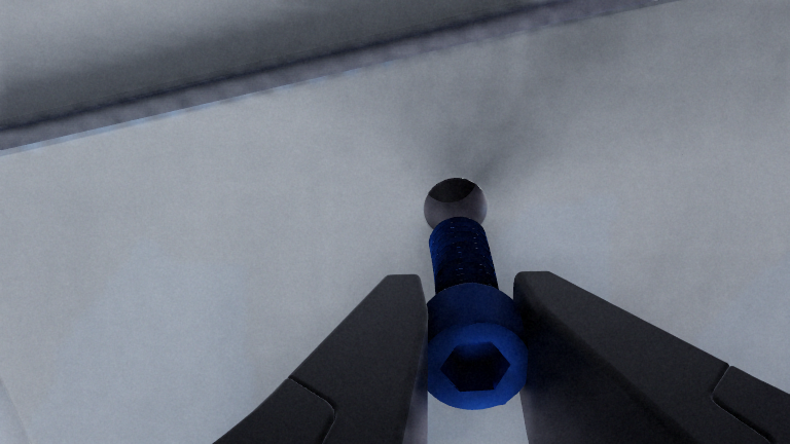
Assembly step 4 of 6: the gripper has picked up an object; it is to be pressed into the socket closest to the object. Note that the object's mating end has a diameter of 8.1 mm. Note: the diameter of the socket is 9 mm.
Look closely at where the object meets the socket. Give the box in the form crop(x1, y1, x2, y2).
crop(260, 120, 560, 420)
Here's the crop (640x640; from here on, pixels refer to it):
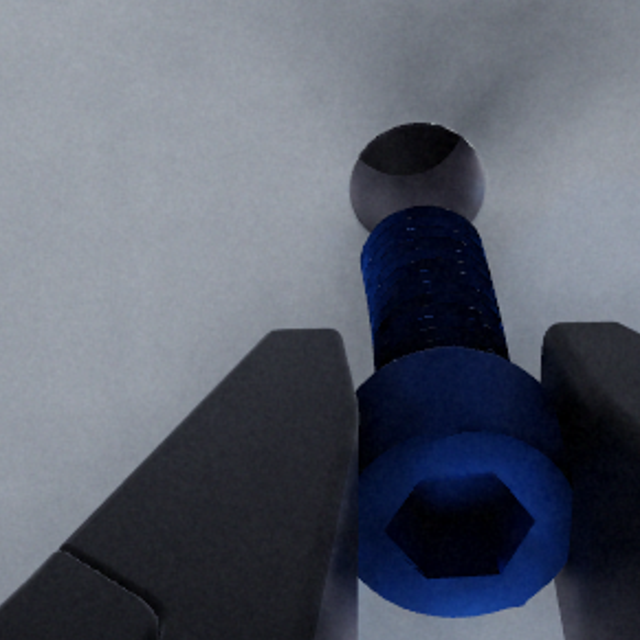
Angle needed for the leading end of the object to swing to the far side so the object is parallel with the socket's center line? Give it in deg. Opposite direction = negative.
7
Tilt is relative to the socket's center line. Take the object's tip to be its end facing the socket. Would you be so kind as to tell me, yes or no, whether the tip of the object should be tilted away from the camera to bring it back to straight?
Yes
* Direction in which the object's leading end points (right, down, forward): [-0.01, -0.48, 0.88]
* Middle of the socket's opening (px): [417, 187]
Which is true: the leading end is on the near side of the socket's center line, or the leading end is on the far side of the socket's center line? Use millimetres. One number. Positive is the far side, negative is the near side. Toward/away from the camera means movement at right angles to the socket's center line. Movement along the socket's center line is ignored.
1.5
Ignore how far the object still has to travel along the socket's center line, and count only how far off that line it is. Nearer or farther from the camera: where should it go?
nearer
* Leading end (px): [422, 255]
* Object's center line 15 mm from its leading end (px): [440, 385]
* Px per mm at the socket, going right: 14.8
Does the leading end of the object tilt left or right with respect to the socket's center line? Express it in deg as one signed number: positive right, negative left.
1
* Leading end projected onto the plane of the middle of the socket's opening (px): [413, 209]
